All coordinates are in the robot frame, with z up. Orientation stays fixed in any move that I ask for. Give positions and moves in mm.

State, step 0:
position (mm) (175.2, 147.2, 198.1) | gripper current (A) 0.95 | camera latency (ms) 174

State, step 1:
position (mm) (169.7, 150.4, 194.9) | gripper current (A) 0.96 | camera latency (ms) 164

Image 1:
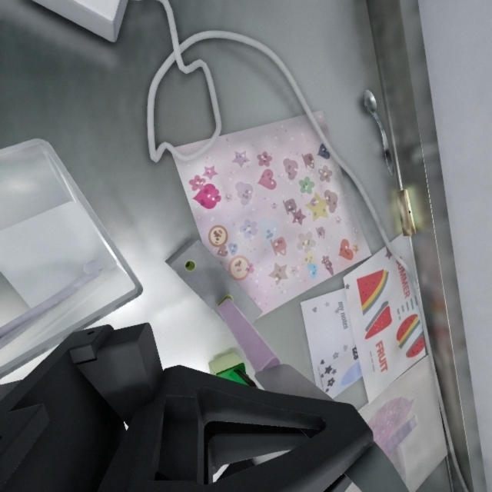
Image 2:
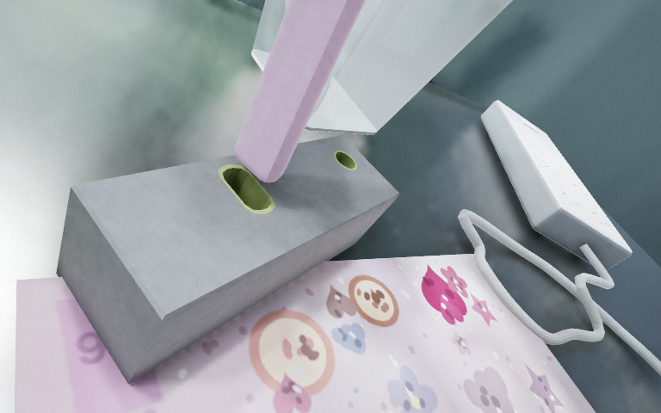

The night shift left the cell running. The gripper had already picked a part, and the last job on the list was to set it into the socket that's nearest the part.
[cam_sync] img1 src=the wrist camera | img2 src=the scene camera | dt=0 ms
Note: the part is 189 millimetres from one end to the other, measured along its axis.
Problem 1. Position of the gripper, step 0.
(175.2, 147.2, 198.1)
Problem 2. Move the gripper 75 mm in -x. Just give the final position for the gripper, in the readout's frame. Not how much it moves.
(94.7, 150.4, 194.9)
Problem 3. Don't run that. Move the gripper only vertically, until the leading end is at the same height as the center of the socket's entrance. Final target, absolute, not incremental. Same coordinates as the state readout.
(169.7, 150.4, 190.0)
